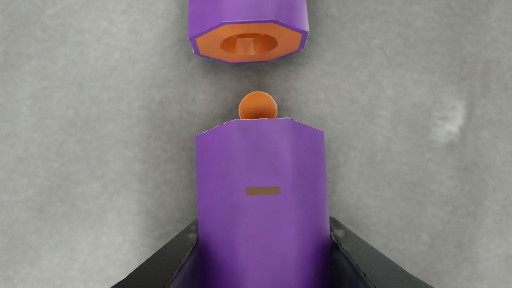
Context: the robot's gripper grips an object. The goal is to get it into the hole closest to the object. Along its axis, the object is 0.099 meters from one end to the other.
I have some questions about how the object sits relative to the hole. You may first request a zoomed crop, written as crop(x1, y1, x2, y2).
crop(150, 0, 400, 250)
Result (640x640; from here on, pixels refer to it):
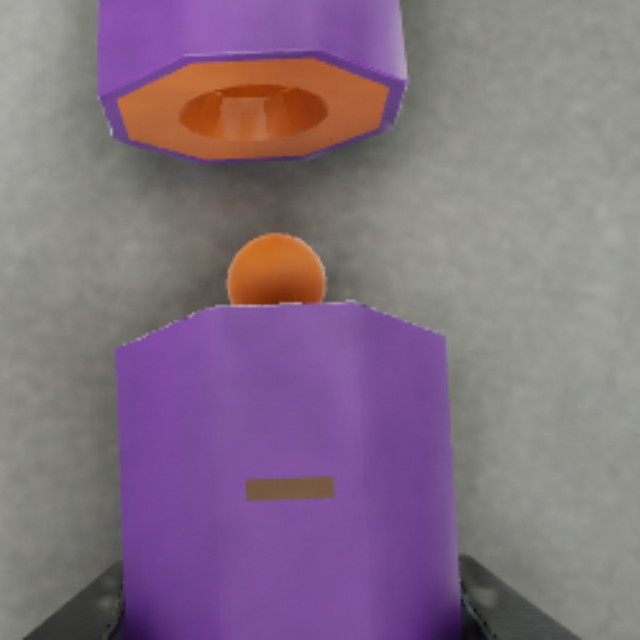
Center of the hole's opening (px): (253, 113)
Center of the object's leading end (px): (274, 239)
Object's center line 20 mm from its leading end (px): (282, 408)
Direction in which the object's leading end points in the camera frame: [-0.04, -0.94, 0.34]
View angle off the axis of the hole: 70°
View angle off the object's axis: 64°
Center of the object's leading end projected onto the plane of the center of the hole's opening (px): (268, 110)
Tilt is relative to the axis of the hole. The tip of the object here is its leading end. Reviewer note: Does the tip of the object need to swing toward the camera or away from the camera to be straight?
The tip needs to swing 11° toward the camera.
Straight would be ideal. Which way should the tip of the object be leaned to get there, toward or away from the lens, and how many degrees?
Toward the lens, 11°
